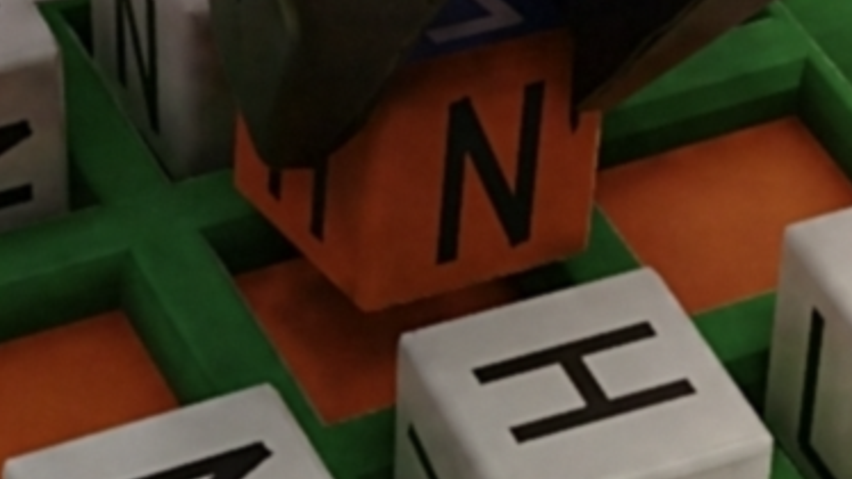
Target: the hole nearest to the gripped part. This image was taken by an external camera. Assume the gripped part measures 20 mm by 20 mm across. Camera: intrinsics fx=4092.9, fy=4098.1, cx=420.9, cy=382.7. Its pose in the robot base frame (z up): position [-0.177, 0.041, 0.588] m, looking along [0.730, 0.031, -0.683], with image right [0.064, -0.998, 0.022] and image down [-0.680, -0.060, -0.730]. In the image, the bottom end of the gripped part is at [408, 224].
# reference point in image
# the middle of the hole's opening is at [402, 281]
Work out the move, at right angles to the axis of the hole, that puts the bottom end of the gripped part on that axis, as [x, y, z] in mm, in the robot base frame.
[0.2, 0.4, 0.0]
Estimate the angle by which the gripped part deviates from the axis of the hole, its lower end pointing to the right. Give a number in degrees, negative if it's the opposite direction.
-3
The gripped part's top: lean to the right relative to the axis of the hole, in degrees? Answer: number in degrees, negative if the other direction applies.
3
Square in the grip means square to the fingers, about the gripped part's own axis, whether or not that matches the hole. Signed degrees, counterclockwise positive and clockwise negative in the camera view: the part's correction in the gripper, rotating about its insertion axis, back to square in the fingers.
-13°
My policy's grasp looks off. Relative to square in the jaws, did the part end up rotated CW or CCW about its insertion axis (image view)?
CCW
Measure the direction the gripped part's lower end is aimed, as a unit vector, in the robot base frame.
[-0.16, 0.04, -0.99]
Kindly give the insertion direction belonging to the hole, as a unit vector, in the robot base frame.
[0.00, 0.00, -1.00]
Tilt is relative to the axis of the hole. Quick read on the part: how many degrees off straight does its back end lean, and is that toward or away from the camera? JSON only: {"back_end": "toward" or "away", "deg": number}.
{"back_end": "away", "deg": 9}
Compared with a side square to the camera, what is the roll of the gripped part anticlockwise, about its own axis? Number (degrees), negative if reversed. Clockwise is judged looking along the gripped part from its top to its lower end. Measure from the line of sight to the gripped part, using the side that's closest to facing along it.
34
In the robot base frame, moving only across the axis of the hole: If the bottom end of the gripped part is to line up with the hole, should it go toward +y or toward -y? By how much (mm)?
+y, 0.4 mm
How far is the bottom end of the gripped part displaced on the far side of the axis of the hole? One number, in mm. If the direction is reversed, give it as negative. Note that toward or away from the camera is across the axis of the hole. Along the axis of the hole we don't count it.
-0.2
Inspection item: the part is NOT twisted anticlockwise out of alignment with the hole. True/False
False
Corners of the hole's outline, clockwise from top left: [199, 228], [475, 150], [610, 335], [323, 422]
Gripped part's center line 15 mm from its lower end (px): [422, 49]
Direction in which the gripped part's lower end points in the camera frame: [-0.07, 0.83, 0.56]
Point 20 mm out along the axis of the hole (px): [407, 74]
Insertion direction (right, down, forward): [-0.02, 0.73, 0.68]
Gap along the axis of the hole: 5.9 mm
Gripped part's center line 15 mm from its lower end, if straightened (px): [413, 67]
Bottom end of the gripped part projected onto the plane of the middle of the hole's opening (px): [407, 283]
